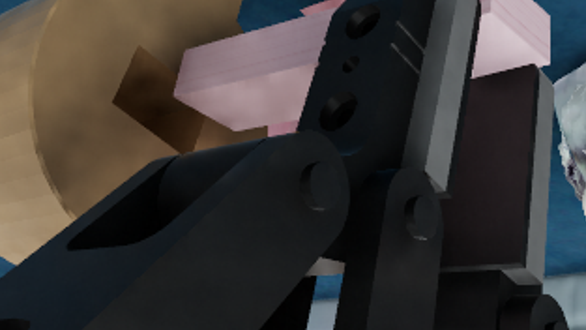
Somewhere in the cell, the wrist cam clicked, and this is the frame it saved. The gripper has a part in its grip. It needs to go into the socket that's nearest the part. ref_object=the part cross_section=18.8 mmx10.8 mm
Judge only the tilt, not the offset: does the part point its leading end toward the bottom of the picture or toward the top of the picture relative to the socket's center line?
up

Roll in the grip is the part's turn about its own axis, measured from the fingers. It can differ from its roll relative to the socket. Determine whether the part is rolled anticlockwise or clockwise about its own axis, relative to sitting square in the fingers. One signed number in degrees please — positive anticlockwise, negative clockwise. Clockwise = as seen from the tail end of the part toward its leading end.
10

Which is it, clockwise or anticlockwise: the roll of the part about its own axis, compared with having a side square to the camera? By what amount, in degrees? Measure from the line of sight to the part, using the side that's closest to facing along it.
clockwise, 33°

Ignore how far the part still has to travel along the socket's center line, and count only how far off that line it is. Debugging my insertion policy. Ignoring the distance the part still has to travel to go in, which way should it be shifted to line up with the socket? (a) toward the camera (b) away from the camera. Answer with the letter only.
a

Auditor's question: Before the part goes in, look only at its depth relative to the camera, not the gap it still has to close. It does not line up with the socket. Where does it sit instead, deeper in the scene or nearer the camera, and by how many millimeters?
Deeper in the scene, 11 mm

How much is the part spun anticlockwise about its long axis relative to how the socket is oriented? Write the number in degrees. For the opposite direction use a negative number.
9
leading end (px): x=210, y=91
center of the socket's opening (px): x=164, y=102
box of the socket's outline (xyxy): [111, 44, 211, 160]
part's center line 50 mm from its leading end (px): x=396, y=48
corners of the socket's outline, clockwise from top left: x=138, y=44, x=211, y=102, x=189, y=160, x=111, y=102
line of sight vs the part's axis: 44°
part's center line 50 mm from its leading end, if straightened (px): x=393, y=38
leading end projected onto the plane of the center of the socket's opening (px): x=201, y=93
